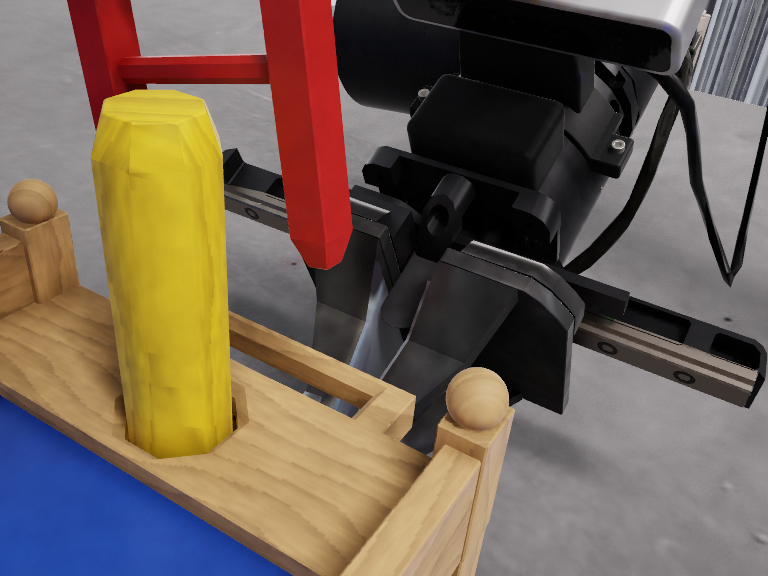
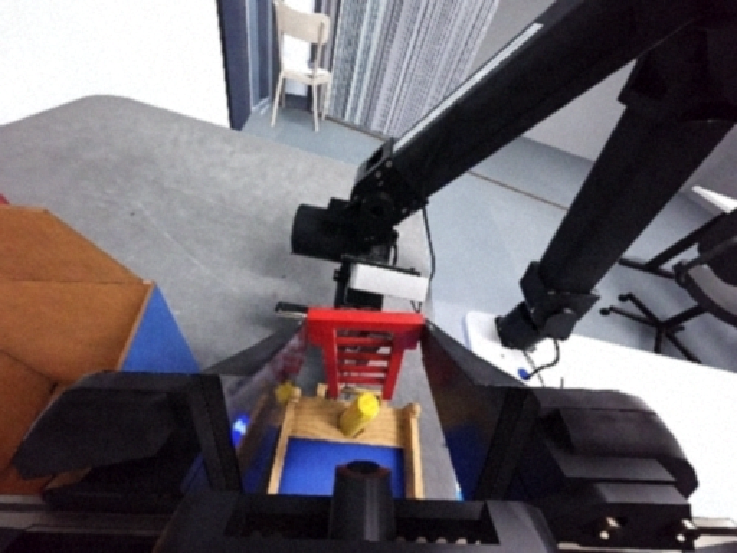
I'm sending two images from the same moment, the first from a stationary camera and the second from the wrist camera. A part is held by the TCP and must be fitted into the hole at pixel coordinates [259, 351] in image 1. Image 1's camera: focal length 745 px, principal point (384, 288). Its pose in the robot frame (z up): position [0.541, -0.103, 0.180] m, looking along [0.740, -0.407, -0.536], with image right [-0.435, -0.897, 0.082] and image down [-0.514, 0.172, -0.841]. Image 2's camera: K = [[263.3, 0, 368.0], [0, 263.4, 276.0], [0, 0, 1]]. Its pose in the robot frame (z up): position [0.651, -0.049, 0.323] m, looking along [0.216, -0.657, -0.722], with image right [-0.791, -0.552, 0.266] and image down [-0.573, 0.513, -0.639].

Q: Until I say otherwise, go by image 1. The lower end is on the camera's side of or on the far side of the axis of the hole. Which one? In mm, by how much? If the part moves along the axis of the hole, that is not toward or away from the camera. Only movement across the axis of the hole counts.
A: Camera's side, 6.6 mm
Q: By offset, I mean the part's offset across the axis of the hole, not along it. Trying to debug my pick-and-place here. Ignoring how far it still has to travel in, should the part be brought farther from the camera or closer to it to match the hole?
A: Farther
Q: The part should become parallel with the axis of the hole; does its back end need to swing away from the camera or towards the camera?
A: Towards
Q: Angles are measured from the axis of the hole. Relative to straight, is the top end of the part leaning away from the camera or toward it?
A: It leans 11 degrees away from the camera.
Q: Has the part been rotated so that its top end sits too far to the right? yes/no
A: no
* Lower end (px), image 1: (229, 250)
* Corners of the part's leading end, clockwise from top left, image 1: (128, 240), (148, 232), (346, 261), (328, 272)
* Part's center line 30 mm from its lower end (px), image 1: (198, 62)
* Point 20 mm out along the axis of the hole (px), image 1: (258, 262)
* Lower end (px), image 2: (360, 396)
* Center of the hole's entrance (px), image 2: (352, 396)
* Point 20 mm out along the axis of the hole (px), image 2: (358, 388)
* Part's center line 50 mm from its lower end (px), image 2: (362, 365)
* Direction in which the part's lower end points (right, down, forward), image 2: [-0.05, 0.72, 0.70]
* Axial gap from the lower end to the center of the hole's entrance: 26.3 mm
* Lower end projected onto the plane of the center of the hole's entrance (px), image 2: (352, 406)
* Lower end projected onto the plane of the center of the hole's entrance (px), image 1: (233, 373)
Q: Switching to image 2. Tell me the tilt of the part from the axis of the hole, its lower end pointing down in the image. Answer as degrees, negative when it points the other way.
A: +4
